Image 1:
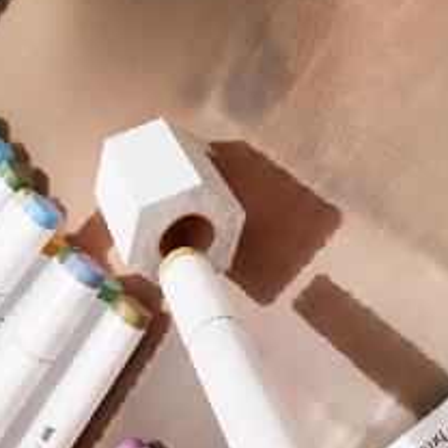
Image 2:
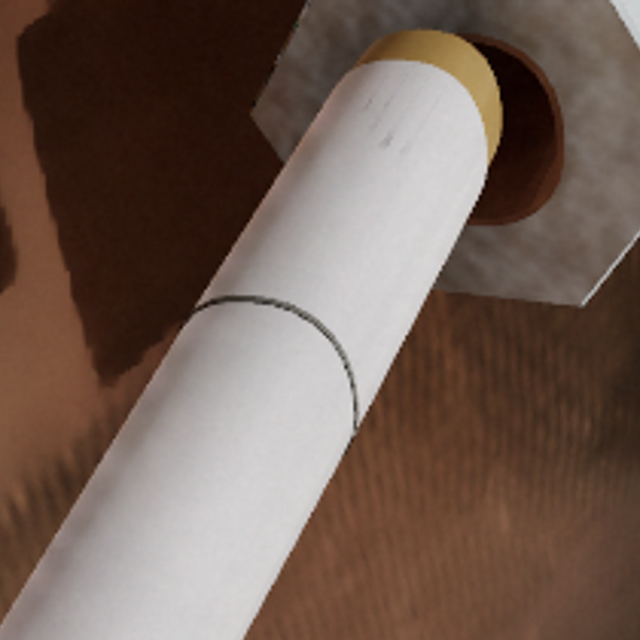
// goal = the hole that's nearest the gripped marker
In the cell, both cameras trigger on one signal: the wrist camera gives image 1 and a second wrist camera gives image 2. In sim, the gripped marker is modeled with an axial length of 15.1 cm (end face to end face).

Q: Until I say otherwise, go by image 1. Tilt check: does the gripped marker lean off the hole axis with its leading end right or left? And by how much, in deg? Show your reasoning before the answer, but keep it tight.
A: Leading end at (180, 265)
50 mm back along its center line: (232, 373)
If it were straight, that would be at (234, 372)
The difference has a component of 2.6 px left
At about 3.91 px/mm, that's 2.6 / 3.91 = 0.7 mm
Its back end leans asin(0.7 / 50) = 1° that way, so its leading end points right
Final answer: right, 1 deg

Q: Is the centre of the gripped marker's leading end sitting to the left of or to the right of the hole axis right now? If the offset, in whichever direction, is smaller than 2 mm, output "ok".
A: left

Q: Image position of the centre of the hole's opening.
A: (186, 240)

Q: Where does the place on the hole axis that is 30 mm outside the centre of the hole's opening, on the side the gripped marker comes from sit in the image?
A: (217, 296)

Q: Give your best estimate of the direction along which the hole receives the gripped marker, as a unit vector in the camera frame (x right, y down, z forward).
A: [-0.38, -0.53, 0.76]

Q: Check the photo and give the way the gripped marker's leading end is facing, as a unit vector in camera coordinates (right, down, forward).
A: [-0.37, -0.54, 0.75]

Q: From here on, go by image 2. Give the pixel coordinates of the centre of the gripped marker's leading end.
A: (430, 102)

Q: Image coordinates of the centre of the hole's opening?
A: (466, 132)

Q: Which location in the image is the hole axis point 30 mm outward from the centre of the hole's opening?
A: (338, 363)

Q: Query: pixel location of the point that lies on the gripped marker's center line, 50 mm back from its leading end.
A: (195, 509)

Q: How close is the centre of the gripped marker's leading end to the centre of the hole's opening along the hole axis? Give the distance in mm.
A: 5.0 mm

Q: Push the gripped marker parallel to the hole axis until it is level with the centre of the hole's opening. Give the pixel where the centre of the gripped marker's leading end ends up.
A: (451, 65)

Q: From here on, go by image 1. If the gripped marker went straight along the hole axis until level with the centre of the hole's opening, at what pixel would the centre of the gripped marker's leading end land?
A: (175, 256)
